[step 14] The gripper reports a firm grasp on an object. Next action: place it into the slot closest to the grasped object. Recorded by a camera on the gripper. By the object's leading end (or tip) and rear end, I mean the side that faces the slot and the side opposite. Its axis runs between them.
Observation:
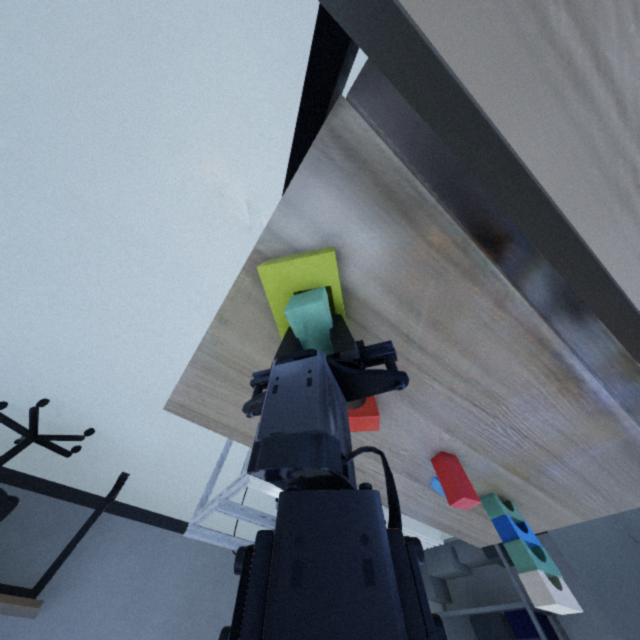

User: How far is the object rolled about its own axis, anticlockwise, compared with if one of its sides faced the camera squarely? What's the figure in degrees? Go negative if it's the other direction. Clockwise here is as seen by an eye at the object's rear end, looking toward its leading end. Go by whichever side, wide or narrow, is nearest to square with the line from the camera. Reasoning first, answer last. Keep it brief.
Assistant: Across its leading end, its midline runs from (304, 326) to (335, 317)
Square to the camera, that would run from (303, 320) to (336, 324)
So it's rolled about 25° anticlockwise
Final answer: 25

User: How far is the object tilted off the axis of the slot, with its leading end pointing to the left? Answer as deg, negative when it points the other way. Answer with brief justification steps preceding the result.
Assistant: Leading end at (319, 322)
20 mm back along its center line: (318, 334)
If it were straight, that would be at (318, 334)
The difference has a component of 0.4 px to the left
At about 1.26 px/mm, that's 0.4 / 1.26 = 0.3 mm
Its rear end leans asin(0.3 / 20) = 1° that way, so its leading end points to the right
Final answer: -1

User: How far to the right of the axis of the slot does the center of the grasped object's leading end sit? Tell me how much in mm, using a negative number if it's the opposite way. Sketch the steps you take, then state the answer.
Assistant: Leading end at (319, 322), slot at (319, 322)
Gap along the axis ≈ 2.6 mm
Pushed straight in, it lands at (320, 320)
Its miss has a component of 0.5 px to the right
Scale that way ≈ 1.11 px/mm
Offset = 0.5 / 1.11 = 0.5 mm
Final answer: 0.5

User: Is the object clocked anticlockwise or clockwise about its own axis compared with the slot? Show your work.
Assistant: Across its leading end, its midline runs from (304, 326) to (335, 317)
Matched to the slot, that would run from (304, 324) to (336, 319)
So it's rolled about 8° anticlockwise
Final answer: Anticlockwise

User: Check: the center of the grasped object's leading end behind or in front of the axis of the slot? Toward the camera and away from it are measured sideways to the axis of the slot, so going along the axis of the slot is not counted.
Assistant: In front
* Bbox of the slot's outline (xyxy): [292, 285, 342, 353]
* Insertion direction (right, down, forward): [0.04, -0.46, 0.89]
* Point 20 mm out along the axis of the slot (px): (318, 334)
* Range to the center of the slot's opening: 17.6 cm
